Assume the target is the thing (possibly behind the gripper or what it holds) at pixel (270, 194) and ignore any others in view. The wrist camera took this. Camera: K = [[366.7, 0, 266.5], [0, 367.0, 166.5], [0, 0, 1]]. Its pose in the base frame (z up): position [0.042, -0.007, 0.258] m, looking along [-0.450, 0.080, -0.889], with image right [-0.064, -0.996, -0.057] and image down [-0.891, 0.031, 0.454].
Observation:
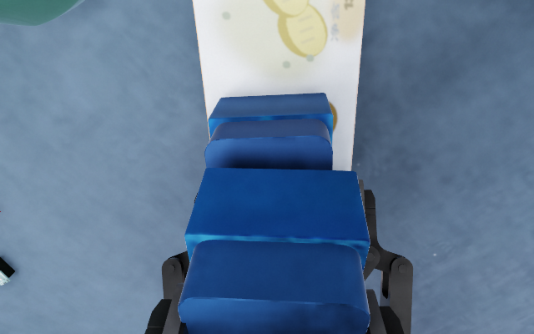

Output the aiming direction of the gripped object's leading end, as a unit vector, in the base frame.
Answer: [0.19, -0.02, -0.98]

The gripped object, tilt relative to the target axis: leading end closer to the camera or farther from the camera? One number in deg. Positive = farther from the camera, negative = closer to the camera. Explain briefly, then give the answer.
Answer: If it were straight, the gripped object would be seen about 36° from end-on
It's seen about 47° from end-on
Its back end leans 47 - 36 = 11° farther from the camera, so its leading end points closer to the camera
Answer: -11

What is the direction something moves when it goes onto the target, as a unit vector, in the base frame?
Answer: [0.00, 0.00, -1.00]

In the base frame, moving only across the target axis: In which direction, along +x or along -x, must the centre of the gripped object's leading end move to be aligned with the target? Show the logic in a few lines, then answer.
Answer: Move right ≈ -5.2 mm, along [-0.11, -0.99, 0.00]
Move farther from the camera ≈ -9.2 mm, along [-0.99, 0.11, 0.00]
x: -5.2 × -0.11 + -9.2 × -0.99 = 9.7 mm
Answer: +x

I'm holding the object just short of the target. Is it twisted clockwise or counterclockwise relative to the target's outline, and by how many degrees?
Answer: Clockwise, 3 degrees.

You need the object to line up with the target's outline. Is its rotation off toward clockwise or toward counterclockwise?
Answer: It's off toward clockwise.

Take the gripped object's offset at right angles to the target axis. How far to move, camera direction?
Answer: 9.2 mm toward the camera.

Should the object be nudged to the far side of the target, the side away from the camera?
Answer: No

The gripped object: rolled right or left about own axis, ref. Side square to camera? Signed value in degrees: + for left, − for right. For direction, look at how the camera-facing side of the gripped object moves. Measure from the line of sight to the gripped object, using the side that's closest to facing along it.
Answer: +2

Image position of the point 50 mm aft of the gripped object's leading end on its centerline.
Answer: x=274, y=323

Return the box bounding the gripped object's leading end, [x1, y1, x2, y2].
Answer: [204, 166, 357, 268]

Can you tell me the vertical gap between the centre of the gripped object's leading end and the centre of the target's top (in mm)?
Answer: 10.0 mm

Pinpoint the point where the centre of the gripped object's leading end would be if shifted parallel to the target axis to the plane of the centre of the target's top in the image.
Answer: x=280, y=210

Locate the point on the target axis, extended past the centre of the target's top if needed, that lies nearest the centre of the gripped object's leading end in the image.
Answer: x=269, y=205
